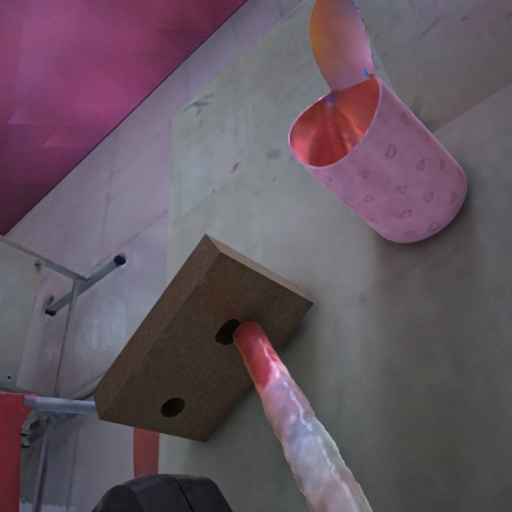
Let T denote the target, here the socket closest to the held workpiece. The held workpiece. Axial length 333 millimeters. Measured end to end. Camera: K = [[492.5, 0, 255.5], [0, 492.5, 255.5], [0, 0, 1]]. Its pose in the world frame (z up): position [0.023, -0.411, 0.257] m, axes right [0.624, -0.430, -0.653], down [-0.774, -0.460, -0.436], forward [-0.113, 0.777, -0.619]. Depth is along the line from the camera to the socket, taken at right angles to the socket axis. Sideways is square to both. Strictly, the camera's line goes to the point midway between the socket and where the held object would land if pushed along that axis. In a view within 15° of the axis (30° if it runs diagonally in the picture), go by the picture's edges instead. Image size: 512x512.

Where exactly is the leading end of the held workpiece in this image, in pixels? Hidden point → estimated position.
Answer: [246, 332]
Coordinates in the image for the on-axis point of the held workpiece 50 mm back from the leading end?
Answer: [269, 375]
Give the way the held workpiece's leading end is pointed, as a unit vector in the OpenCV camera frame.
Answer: [-0.27, -0.35, 0.90]
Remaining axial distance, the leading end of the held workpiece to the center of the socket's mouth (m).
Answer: 0.004 m
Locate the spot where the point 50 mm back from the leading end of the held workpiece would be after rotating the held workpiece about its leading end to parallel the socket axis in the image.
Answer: [282, 382]
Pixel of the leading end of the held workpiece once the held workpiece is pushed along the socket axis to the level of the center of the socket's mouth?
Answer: [244, 329]
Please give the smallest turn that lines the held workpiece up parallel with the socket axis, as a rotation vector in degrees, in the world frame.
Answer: [13, 0, 0]
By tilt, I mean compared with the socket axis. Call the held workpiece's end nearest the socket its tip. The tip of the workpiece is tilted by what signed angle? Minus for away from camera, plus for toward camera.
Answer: -12°
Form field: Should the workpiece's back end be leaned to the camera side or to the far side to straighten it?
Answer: The back end should be leaned 12° to the far side.
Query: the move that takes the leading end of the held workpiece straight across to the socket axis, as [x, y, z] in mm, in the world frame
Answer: [-6.8, 0.0, 8.6]
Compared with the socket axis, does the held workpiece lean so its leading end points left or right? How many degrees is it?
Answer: Right, 4°
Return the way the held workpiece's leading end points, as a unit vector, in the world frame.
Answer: [0.00, 0.97, -0.22]
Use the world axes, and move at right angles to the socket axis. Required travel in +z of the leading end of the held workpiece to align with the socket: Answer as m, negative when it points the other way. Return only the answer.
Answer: 0.009
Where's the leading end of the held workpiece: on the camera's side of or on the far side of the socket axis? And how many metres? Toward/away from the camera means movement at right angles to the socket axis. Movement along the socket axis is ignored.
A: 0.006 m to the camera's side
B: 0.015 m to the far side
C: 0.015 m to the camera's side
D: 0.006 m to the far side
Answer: D
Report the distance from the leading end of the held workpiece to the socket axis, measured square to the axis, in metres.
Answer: 0.011 m
